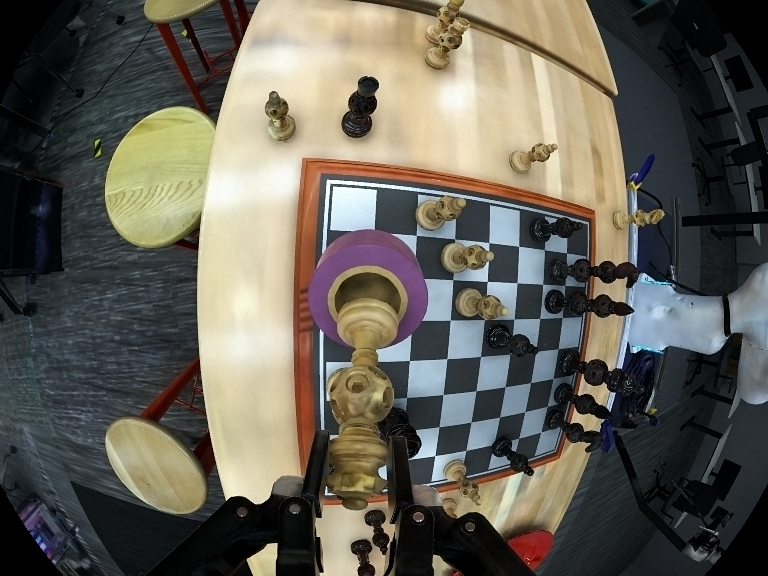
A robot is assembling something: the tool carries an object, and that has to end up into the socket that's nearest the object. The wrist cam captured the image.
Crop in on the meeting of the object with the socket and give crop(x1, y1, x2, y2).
crop(210, 200, 580, 570)
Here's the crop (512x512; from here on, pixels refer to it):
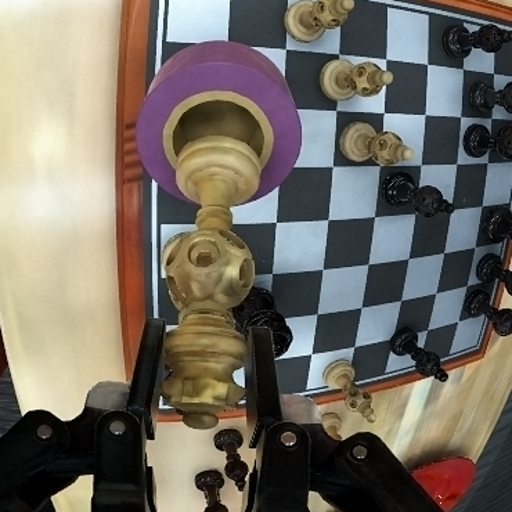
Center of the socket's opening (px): (218, 142)
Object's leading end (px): (218, 165)
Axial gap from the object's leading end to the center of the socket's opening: 10.2 mm
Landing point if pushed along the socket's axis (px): (219, 153)

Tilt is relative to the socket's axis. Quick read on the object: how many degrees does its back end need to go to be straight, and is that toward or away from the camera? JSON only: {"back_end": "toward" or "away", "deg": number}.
{"back_end": "toward", "deg": 15}

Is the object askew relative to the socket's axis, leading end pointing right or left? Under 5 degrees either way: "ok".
ok

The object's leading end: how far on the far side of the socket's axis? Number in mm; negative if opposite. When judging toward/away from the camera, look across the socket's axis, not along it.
5.5

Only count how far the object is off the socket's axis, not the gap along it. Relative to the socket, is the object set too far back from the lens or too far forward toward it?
Too far back from the lens, 5.5 mm.
